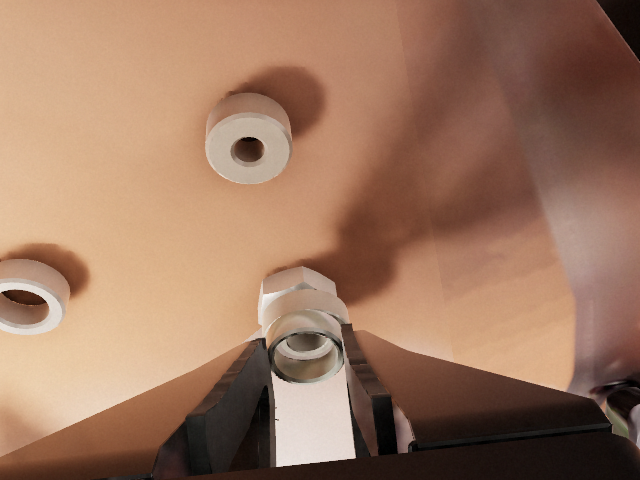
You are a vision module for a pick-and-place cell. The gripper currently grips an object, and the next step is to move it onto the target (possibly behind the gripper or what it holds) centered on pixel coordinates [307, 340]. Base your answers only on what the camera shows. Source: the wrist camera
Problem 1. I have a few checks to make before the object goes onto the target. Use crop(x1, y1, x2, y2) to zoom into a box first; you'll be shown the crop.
crop(180, 220, 380, 420)
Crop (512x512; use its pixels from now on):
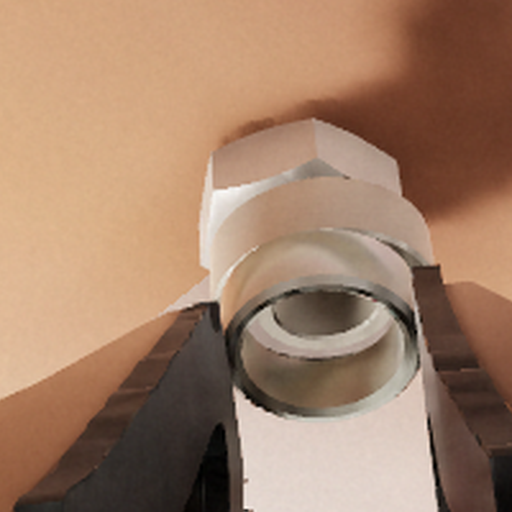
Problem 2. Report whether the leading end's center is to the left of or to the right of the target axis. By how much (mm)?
left, 0.5 mm
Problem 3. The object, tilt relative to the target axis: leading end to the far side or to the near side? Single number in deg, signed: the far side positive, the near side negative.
8
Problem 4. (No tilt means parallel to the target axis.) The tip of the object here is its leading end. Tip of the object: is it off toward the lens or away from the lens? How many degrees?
Away from the lens, 8°
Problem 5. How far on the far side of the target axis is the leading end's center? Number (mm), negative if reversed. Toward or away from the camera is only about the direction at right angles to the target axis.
-8.3
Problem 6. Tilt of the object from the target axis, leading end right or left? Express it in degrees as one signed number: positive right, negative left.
1
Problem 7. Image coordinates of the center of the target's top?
(326, 307)
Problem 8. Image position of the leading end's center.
(319, 299)
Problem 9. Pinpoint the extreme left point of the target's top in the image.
(211, 318)
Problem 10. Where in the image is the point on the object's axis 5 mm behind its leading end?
(322, 339)
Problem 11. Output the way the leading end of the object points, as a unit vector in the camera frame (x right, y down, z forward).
[-0.06, -0.57, 0.82]
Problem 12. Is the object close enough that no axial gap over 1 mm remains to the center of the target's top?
no
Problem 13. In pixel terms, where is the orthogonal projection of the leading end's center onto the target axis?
(330, 356)
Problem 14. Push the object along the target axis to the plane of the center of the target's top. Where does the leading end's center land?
(315, 251)
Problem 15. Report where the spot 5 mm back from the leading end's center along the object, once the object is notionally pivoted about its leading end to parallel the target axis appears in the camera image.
(323, 344)
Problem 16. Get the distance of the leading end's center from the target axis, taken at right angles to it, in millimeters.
8.3 mm
